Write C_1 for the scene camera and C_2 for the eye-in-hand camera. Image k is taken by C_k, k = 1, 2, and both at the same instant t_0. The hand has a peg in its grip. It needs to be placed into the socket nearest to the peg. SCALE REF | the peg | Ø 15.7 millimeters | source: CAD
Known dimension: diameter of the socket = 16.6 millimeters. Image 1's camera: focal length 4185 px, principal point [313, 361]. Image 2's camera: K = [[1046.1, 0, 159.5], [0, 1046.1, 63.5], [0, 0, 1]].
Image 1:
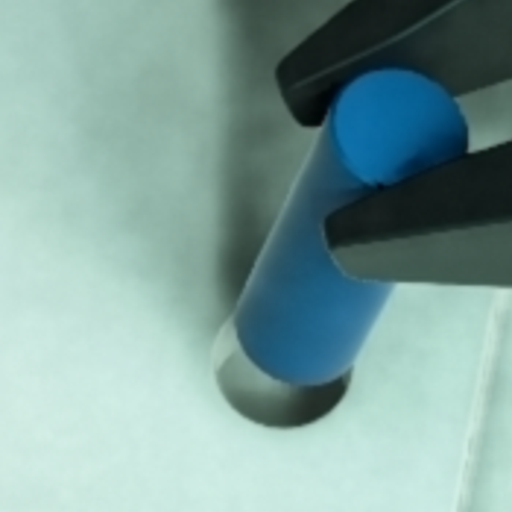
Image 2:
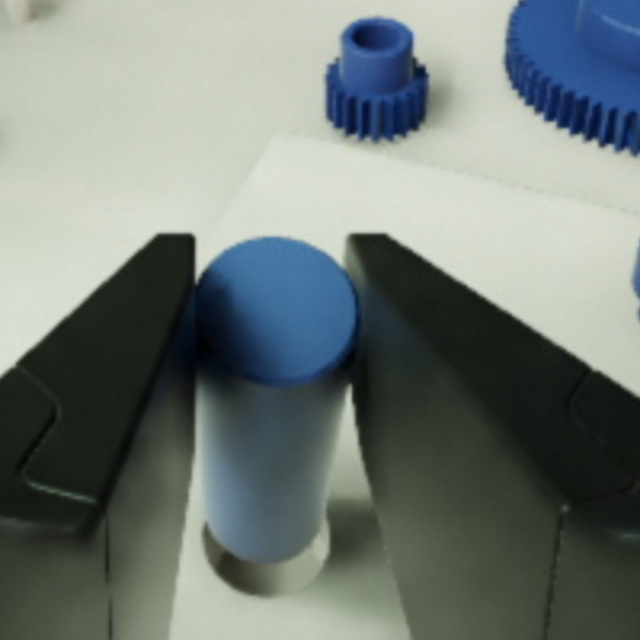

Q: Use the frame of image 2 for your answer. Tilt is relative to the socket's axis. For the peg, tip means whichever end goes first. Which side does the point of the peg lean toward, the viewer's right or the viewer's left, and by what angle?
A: The viewer's left, 3°
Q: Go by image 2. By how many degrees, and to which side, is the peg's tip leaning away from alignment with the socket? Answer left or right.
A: 3 degrees, left
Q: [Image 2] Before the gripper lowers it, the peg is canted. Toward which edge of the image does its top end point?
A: Right
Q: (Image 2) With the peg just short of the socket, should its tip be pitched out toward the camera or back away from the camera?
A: Out toward the camera
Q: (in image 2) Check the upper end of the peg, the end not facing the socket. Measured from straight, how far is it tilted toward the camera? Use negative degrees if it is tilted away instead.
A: 12°
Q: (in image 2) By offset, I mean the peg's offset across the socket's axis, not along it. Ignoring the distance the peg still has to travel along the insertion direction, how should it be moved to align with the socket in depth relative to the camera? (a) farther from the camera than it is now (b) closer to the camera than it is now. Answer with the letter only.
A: a
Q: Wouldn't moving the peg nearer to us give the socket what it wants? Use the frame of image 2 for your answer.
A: No
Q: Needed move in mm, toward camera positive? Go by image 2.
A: -2 mm
